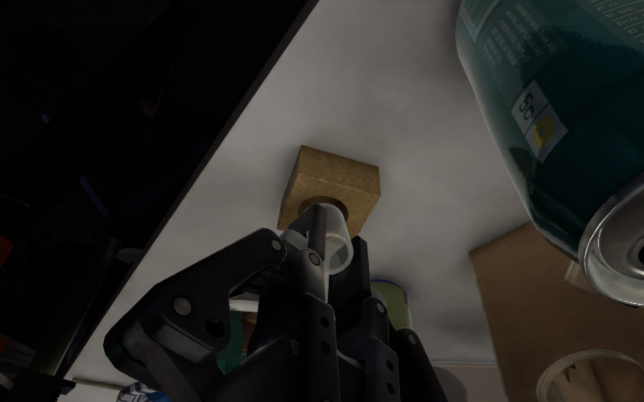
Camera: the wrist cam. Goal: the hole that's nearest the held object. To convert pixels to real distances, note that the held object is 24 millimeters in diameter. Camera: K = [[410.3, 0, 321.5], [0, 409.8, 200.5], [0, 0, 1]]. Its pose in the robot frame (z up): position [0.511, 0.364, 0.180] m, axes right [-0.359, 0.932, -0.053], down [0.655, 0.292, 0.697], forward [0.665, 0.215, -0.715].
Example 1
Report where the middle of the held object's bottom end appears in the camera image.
(321, 223)

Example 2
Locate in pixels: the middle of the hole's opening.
(322, 214)

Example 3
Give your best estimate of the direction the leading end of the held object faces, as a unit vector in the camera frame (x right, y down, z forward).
[-0.11, -0.41, 0.91]

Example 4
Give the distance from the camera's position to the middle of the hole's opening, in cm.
22.5 cm

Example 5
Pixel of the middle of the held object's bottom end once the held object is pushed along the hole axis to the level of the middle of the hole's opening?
(322, 212)

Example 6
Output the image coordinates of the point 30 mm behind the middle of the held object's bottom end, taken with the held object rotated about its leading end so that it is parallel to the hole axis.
(318, 269)

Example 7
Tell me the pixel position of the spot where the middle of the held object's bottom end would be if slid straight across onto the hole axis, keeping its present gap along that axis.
(322, 225)

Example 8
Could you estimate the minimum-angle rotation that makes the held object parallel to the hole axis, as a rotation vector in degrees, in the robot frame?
[1, 22, 0]

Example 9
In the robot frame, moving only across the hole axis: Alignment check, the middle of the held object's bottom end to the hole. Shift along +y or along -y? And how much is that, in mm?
+y, 0.7 mm

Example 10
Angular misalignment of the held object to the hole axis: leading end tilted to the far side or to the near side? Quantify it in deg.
Far side, 21 deg

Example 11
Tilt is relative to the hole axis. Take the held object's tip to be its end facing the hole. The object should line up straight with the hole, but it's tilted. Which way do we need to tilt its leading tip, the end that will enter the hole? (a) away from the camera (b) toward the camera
b

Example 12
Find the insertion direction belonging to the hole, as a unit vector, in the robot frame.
[0.00, 0.00, -1.00]

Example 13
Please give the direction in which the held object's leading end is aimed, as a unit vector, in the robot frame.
[0.38, -0.03, -0.93]

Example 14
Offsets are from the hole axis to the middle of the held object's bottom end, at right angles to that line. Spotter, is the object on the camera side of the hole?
Yes

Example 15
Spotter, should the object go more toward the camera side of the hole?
No

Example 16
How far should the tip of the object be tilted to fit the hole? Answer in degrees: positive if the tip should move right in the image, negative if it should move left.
+8°

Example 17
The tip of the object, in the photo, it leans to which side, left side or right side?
left

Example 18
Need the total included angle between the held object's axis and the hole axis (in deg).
22 deg
